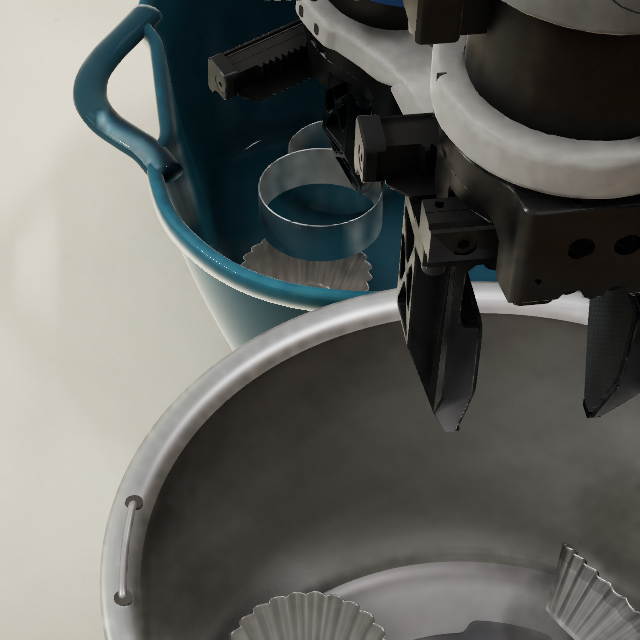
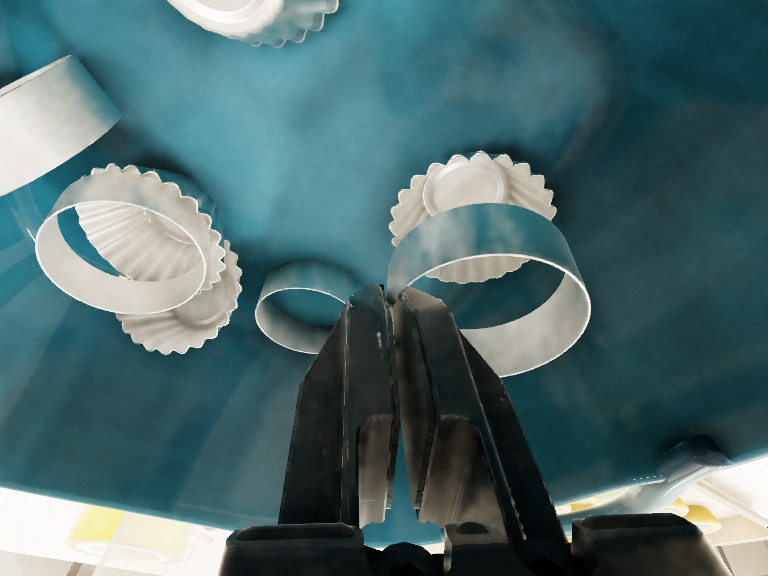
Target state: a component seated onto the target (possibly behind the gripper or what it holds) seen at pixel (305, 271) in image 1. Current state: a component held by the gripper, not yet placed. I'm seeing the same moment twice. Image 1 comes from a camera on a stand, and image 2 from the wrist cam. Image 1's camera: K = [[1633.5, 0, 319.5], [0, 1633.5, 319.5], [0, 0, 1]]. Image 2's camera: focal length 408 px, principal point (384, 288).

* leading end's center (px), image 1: (320, 221)
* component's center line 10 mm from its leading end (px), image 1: (320, 201)
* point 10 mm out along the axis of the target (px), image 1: (305, 252)
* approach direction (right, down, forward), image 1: [-0.01, 0.73, 0.68]
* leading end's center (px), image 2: (476, 276)
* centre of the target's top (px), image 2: (470, 228)
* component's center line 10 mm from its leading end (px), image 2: (480, 304)
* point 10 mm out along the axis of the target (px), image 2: (473, 248)
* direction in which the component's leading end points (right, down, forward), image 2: [0.04, -0.73, 0.69]
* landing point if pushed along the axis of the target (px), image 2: (467, 210)
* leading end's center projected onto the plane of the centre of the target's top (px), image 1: (320, 279)

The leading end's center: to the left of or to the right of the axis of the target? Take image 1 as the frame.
right

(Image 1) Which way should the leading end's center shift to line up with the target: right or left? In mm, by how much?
6.0 mm left

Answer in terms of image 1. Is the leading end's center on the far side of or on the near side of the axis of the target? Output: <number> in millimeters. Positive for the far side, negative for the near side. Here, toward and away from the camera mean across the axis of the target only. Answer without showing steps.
-4.4

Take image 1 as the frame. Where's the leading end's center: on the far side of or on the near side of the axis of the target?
near side
